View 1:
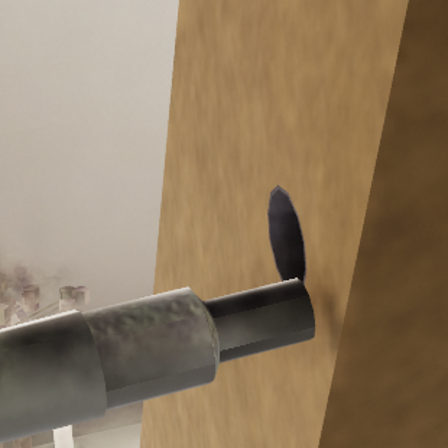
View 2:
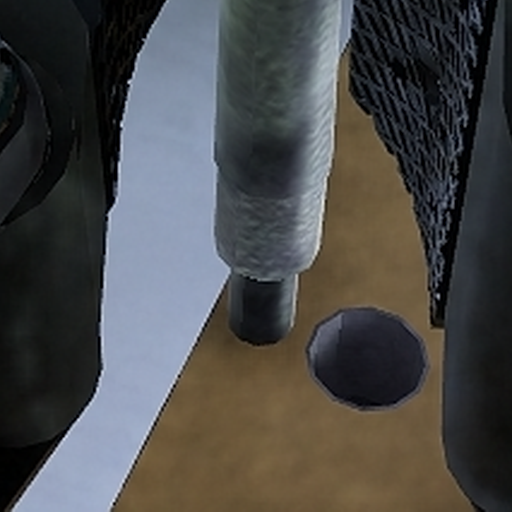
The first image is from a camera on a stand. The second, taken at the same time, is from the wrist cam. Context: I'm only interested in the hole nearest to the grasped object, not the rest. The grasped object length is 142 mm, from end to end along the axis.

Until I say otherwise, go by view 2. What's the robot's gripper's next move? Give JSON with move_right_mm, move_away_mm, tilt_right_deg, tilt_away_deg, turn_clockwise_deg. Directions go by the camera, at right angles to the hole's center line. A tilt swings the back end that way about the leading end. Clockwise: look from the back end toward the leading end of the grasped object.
{"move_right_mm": 9.9, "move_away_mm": -0.9, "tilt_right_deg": 1, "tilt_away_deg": -3, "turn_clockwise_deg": 0}
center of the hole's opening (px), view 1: (286, 241)
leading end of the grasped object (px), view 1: (303, 309)
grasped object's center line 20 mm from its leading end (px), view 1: (97, 360)
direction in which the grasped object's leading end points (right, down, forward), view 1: [0.91, -0.22, 0.35]
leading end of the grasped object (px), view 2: (260, 319)
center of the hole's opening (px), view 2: (367, 357)
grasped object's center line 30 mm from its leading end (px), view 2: (279, 74)
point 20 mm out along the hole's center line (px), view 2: (392, 212)
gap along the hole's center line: 2 mm
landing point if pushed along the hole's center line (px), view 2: (258, 332)
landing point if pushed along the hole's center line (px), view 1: (322, 305)
